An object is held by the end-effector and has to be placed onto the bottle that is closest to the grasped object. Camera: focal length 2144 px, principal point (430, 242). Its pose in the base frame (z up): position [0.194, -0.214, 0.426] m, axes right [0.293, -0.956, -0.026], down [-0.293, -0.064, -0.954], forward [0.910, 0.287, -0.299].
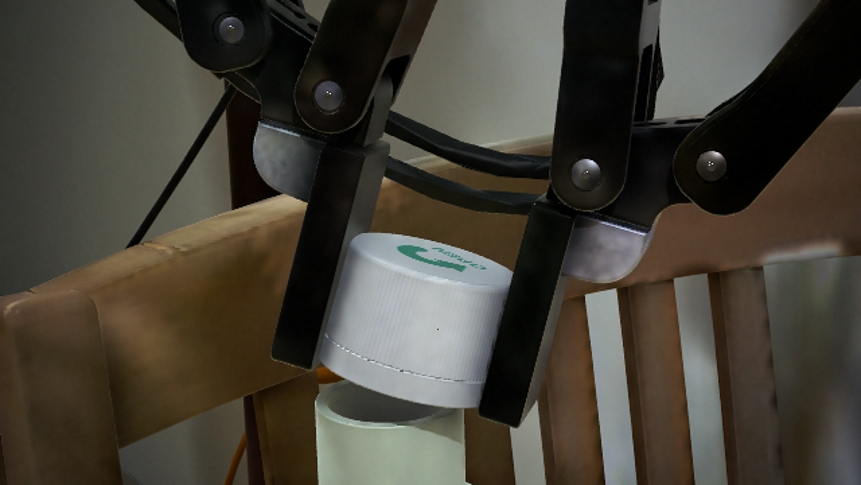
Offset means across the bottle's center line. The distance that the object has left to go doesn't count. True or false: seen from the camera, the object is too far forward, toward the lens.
True
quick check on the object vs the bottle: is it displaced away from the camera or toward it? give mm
toward the camera, 3.0 mm
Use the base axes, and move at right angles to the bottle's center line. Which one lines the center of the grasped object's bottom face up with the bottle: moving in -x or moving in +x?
+x
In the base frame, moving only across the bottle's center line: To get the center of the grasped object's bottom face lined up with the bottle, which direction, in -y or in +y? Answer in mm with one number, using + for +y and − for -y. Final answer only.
+3.7
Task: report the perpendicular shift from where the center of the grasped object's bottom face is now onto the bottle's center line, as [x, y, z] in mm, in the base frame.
[1.9, 3.7, 0.0]
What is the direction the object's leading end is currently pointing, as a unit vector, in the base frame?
[-0.18, 0.23, -0.96]
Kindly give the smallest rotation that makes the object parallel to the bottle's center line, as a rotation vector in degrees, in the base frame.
[-13, -10, 0]
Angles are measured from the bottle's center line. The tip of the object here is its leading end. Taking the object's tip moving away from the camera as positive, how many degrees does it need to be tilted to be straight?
6°
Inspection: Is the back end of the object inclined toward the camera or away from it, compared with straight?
The back end is inclined 6° away from the camera.
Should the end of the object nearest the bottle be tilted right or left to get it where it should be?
right
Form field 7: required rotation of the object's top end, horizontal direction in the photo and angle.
Left, 16°
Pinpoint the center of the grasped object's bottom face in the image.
(406, 376)
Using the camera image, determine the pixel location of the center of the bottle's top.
(389, 398)
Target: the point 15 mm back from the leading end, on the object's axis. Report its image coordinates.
(428, 291)
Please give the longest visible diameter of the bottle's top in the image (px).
149
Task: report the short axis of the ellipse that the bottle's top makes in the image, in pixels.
55
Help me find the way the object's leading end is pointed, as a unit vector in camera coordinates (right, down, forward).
[-0.25, 0.95, 0.19]
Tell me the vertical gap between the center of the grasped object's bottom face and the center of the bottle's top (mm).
5.0
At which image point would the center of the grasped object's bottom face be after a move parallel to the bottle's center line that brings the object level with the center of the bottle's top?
(406, 404)
